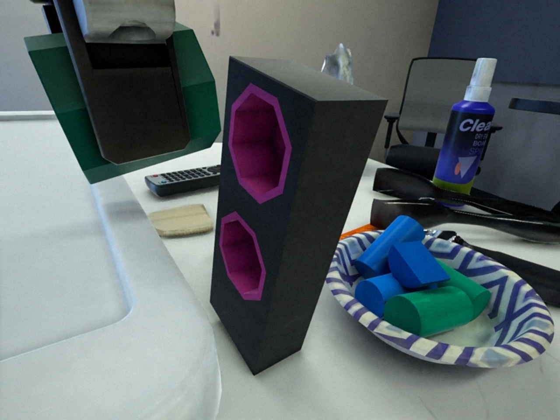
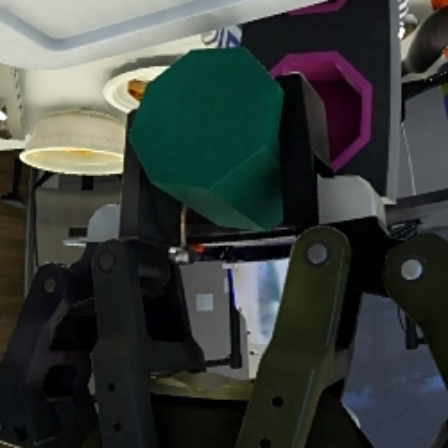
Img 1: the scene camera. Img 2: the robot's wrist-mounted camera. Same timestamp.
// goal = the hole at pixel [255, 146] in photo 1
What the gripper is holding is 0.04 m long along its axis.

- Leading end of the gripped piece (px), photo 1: x=193, y=87
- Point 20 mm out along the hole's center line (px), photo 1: x=212, y=150
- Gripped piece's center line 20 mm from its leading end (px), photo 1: x=132, y=101
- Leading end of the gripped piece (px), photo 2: x=256, y=170
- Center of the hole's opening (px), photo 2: x=307, y=113
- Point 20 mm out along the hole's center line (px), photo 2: x=290, y=98
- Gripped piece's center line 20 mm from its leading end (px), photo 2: x=231, y=145
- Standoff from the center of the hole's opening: 30.7 mm
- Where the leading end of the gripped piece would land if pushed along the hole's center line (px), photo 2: x=288, y=182
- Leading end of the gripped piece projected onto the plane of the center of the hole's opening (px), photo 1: x=270, y=88
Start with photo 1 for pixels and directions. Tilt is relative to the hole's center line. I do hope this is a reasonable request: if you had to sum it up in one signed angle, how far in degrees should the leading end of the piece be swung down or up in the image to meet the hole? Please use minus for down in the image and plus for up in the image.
-11°
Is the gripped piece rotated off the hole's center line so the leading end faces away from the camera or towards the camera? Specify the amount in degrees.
4 degrees towards
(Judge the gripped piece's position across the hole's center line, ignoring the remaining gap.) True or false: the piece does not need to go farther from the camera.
False
